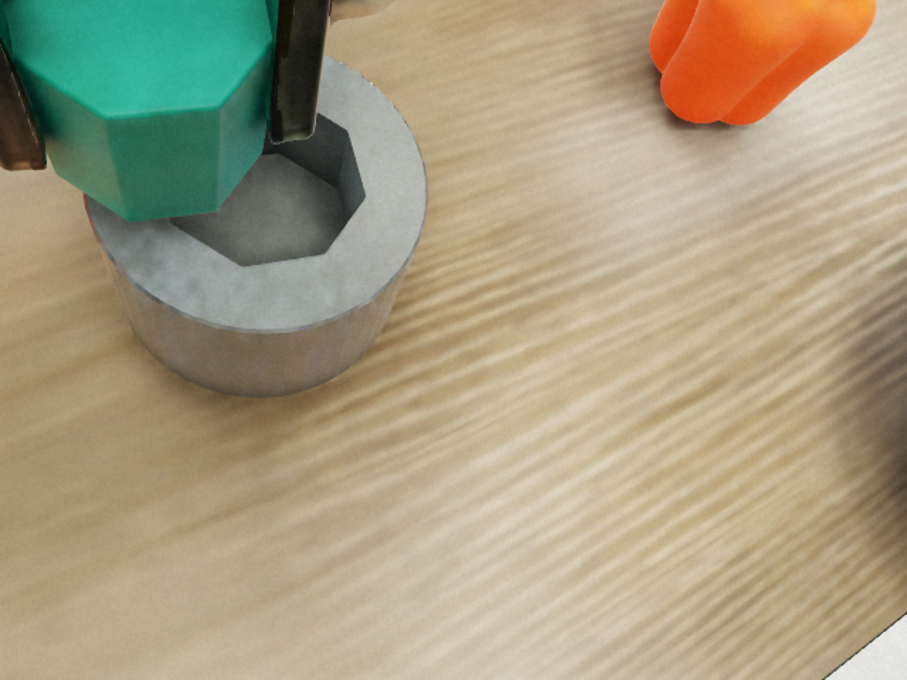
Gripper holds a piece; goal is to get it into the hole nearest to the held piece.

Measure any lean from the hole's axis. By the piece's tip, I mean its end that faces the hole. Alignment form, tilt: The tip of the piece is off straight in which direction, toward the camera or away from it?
The tip is off straight by 8° away from the camera.
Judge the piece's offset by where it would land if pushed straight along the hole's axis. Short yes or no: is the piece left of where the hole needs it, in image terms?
Yes
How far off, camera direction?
7.8 mm too far from the camera.
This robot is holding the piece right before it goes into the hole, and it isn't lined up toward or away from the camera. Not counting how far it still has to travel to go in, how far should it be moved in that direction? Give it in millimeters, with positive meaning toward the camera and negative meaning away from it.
+7.8 mm
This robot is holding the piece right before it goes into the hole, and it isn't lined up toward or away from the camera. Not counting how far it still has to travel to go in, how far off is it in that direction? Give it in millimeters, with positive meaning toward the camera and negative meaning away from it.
-7.8 mm
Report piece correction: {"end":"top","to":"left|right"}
{"end":"top","to":"left"}
